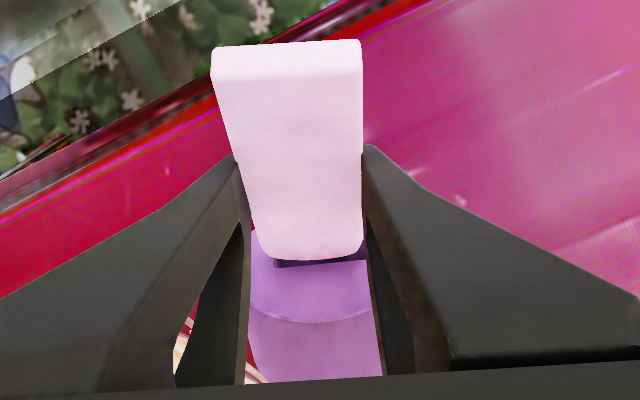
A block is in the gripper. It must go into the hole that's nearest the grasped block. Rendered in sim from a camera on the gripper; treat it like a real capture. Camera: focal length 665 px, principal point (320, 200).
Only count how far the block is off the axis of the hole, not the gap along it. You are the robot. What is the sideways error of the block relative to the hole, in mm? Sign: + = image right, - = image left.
-2.2 mm

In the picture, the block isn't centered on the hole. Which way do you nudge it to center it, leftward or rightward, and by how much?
Rightward, 2.2 mm

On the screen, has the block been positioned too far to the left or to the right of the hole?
It has been positioned too far to the left.

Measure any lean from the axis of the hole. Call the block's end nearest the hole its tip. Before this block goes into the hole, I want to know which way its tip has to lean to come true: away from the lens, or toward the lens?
Toward the lens
